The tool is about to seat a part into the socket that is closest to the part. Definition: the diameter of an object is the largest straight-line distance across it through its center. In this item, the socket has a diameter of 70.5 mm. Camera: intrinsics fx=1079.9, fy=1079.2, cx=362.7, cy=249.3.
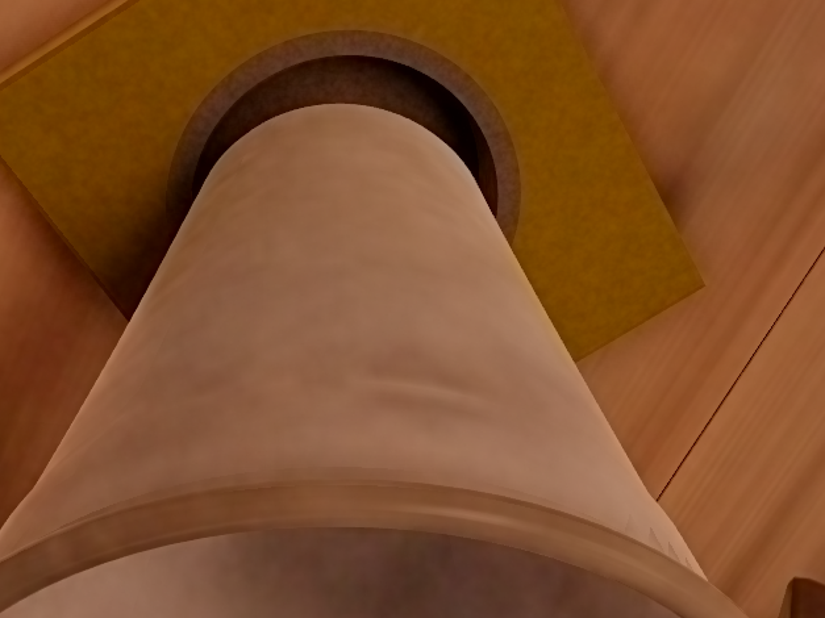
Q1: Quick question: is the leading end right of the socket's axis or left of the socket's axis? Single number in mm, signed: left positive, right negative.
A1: +2.9
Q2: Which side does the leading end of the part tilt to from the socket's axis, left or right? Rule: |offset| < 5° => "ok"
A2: Right
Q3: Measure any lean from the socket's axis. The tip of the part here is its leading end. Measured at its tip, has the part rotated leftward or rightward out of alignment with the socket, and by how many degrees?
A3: Rightward, 10°
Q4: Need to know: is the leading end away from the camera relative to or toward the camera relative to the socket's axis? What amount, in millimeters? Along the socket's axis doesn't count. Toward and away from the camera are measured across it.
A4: Toward, 1.6 mm
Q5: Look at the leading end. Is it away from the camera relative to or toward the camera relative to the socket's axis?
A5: Toward
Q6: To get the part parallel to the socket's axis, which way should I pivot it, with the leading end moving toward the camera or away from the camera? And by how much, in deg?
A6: Away, 8°
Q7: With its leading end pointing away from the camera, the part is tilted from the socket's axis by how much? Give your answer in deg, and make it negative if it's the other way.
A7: -8
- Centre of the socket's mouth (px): [347, 208]
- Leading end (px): [341, 232]
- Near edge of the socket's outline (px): [297, 63]
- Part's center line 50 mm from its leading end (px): [339, 384]
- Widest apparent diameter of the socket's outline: 309 px
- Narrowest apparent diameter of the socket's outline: 289 px
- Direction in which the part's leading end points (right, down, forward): [-0.01, -0.54, 0.84]
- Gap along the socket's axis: 16.0 mm
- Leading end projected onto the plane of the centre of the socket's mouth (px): [332, 206]
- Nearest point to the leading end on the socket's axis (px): [356, 234]
